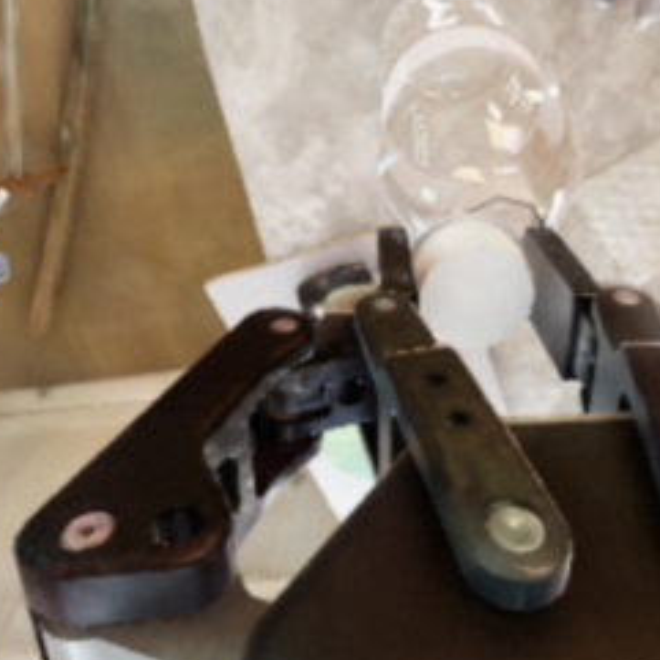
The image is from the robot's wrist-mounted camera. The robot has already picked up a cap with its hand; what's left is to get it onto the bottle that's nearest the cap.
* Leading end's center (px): [465, 269]
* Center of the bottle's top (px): [501, 237]
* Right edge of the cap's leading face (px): [523, 253]
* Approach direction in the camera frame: [-0.01, -0.49, 0.87]
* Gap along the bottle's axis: 5.1 mm
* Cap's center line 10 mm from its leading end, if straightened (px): [469, 292]
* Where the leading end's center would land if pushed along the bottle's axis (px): [463, 258]
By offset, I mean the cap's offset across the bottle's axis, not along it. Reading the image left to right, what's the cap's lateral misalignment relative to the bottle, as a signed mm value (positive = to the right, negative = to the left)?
-10.7 mm
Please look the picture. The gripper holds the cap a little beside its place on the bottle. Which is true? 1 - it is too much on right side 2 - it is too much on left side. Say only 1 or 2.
2
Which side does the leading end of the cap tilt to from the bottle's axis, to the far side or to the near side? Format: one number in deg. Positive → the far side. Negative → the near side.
+6
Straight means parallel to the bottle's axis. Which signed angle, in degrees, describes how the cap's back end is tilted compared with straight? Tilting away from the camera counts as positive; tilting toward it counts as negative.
-6°
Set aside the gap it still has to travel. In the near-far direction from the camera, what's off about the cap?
It's too far from the camera.
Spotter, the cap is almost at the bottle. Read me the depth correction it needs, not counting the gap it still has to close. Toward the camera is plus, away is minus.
+3.7 mm
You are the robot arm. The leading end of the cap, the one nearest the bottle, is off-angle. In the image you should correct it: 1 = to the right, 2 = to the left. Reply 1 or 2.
1
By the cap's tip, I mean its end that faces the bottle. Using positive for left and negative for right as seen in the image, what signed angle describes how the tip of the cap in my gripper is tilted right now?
5°
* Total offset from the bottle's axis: 11.3 mm
